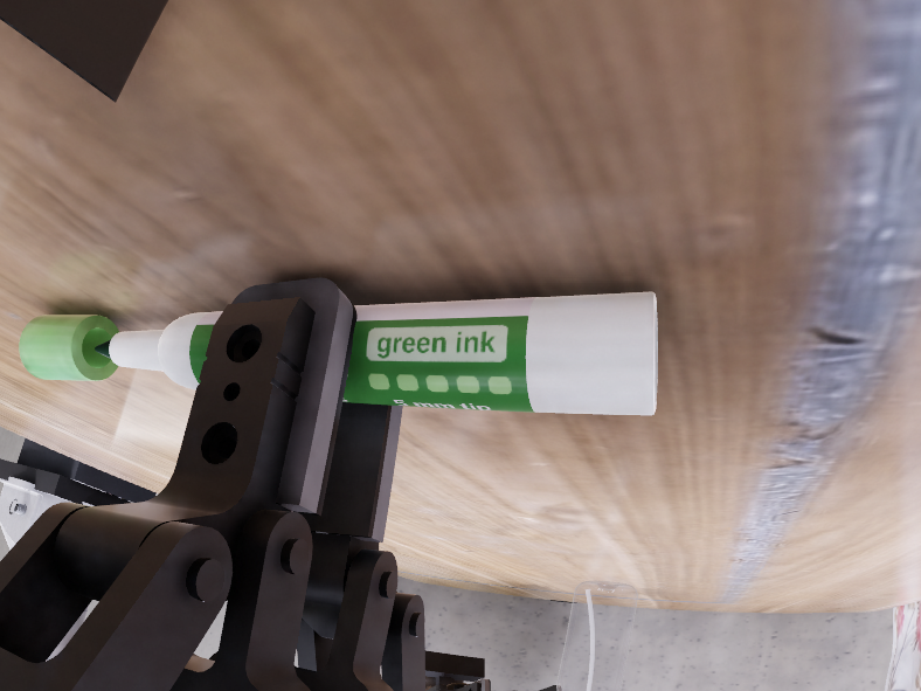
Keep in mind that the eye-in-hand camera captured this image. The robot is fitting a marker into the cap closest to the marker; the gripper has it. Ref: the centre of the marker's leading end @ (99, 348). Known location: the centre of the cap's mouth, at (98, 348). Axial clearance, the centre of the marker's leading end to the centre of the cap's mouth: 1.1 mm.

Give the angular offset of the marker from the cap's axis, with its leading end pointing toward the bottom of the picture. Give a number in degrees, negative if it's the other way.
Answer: -1
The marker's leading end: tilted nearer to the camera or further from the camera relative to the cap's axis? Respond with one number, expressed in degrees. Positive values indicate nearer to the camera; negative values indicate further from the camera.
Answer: 3
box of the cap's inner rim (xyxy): [81, 327, 113, 368]
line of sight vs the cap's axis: 38 deg
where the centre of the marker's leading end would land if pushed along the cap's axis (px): (96, 348)
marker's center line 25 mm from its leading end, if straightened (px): (172, 349)
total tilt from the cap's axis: 3 deg
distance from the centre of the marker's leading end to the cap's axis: 0.5 mm
